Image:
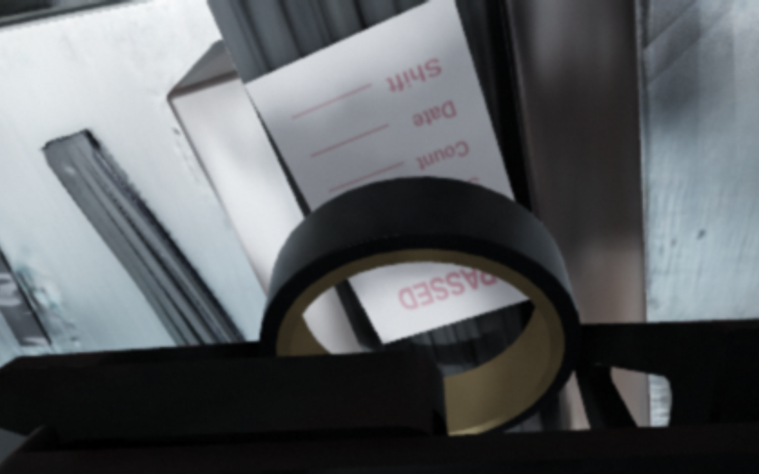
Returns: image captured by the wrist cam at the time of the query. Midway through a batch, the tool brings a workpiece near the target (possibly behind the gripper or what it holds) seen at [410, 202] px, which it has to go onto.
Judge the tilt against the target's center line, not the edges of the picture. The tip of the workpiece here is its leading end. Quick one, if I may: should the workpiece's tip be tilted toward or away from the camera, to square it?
Away
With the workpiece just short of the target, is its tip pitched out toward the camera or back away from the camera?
Out toward the camera
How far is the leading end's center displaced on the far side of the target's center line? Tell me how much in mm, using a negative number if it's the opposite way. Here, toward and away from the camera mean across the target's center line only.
+22.9
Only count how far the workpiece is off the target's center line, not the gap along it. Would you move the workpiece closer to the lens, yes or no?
Yes
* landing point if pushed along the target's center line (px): (418, 271)
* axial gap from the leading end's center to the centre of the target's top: 18.1 mm
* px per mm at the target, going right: 3.5
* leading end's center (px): (418, 304)
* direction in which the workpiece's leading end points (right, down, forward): [-0.01, -0.75, 0.66]
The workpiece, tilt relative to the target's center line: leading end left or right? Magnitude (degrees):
left, 1°
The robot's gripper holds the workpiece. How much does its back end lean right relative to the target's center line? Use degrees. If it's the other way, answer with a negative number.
+1
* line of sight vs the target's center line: 25°
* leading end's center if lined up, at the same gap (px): (410, 232)
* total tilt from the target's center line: 9°
